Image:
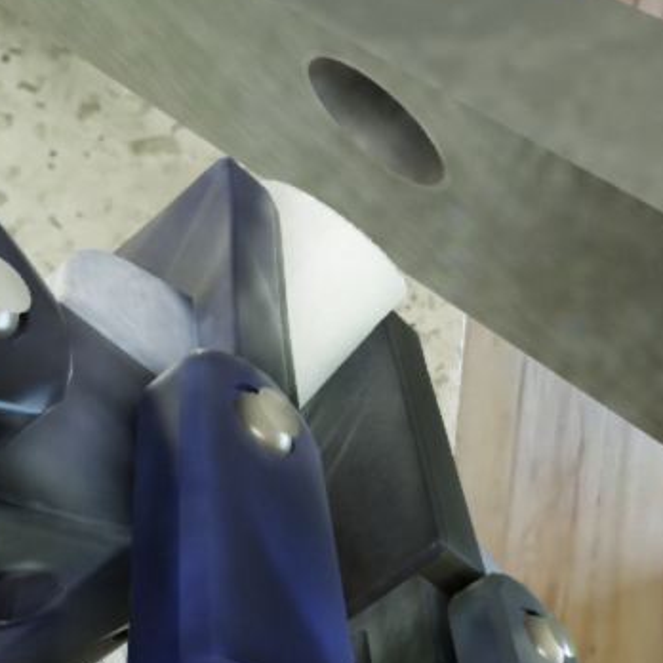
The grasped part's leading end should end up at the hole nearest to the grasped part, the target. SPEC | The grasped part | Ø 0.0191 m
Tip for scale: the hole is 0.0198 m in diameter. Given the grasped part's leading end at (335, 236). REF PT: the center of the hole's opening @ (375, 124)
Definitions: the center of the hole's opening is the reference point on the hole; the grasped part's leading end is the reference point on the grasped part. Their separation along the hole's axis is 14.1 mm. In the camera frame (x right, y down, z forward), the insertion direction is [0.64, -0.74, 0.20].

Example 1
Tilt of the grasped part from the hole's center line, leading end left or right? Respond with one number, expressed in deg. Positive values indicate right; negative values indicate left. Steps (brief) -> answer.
Leading end at (335, 236)
10 mm back along its center line: (277, 311)
If it were straight, that would be at (271, 307)
The difference has a component of 7.3 px right
At about 9.79 px/mm, that's 7.3 / 9.79 = 0.7 mm
Its rear end leans asin(0.7 / 10) = 4° that way, so its leading end points left
Final answer: -4
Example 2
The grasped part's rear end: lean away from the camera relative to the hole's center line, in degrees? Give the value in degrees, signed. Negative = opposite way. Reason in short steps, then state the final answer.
Leading end at (335, 236)
10 mm back along its center line: (277, 311)
If it were straight, that would be at (271, 307)
The difference has a component of 0.2 px farther from the camera
At about 1.36 px/mm, that's 0.2 / 1.36 = 0.1 mm
Its rear end leans asin(0.1 / 10) = 1° that way, so its leading end points closer to the camera
Final answer: 1
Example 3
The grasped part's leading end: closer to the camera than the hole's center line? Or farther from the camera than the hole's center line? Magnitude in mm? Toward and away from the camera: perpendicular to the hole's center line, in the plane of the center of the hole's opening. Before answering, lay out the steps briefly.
Leading end at (335, 236), hole at (375, 124)
Gap along the axis ≈ 14.1 mm
Pushed straight in, it lands at (420, 139)
Its miss has a component of 19.1 px closer to the camera
Scale that way ≈ 3.14 px/mm
Offset = 19.1 / 3.14 = 6.1 mm
Final answer: Closer, 6.1 mm
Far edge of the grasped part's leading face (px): (321, 248)
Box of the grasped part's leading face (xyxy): [262, 176, 409, 291]
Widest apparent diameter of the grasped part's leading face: 183 px
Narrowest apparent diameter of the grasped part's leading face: 39 px
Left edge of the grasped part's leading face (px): (261, 179)
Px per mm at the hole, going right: 8.9
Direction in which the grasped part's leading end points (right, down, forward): [0.59, -0.79, 0.18]
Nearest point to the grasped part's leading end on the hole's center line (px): (292, 214)
